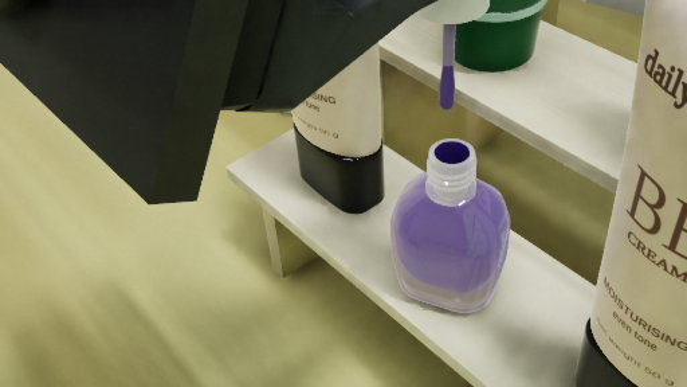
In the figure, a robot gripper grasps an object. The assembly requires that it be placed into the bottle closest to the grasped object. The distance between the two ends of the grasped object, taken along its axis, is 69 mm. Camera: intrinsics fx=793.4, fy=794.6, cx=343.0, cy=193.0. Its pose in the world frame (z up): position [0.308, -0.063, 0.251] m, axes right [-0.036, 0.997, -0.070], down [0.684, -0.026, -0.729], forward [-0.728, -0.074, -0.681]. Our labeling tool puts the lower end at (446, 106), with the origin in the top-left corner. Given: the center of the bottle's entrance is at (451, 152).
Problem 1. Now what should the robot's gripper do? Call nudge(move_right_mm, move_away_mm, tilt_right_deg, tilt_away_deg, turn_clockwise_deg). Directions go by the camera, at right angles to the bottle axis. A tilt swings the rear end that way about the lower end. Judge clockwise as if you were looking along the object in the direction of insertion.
nudge(1.7, 0.7, -1, -1, 0)

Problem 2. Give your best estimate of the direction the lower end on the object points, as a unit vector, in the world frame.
[0.02, -0.01, -1.00]

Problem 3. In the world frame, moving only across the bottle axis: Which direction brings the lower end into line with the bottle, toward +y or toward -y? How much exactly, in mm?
1.7 mm +y

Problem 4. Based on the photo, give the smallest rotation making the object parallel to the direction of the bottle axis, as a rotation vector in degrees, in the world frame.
[1, 1, 0]

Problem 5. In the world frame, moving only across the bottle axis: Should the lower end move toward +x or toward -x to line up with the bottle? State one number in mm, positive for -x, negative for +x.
0.5
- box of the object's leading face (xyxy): [438, 101, 454, 111]
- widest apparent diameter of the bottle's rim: 35 px
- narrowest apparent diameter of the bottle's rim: 22 px
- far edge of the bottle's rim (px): (452, 140)
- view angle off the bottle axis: 49.8 degrees
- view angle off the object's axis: 54.3 degrees
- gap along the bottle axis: 15.2 mm
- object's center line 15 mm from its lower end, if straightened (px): (447, 54)
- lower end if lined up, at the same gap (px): (453, 104)
